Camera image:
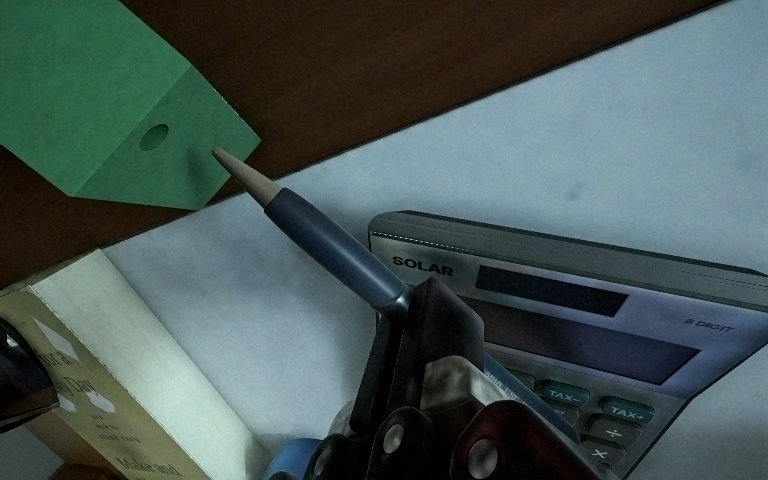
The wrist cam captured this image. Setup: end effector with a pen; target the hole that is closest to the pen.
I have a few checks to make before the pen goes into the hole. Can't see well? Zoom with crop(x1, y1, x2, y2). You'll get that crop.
crop(110, 20, 390, 300)
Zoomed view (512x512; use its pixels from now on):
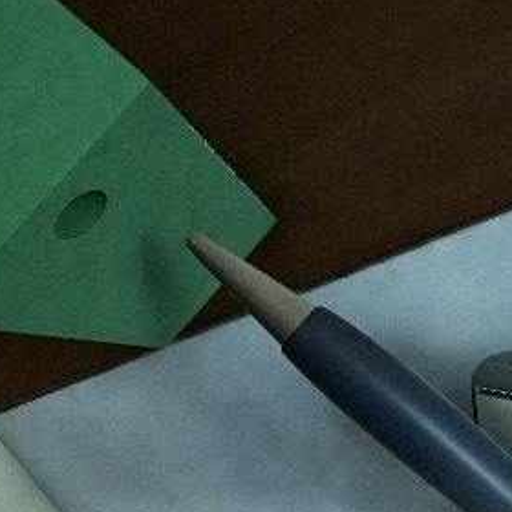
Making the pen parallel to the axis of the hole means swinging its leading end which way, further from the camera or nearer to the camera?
further
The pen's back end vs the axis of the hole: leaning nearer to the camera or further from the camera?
further
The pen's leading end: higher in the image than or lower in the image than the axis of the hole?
higher
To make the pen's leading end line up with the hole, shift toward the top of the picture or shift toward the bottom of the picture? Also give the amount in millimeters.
6 mm down
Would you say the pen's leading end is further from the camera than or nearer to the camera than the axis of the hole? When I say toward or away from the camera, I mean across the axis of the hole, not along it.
further
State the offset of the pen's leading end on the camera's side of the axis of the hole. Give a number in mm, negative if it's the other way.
-3
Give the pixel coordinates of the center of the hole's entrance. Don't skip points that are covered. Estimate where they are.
(81, 215)
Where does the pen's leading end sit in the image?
(187, 235)
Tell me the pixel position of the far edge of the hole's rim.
(94, 224)
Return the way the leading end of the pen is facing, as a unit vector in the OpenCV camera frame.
[-0.71, -0.64, -0.29]
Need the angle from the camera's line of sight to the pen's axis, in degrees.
80
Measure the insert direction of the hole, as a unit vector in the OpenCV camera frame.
[-0.76, -0.65, -0.11]
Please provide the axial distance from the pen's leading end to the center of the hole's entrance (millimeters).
9
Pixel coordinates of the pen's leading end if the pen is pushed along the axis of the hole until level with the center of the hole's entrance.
(128, 186)
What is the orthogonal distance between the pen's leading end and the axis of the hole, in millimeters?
7
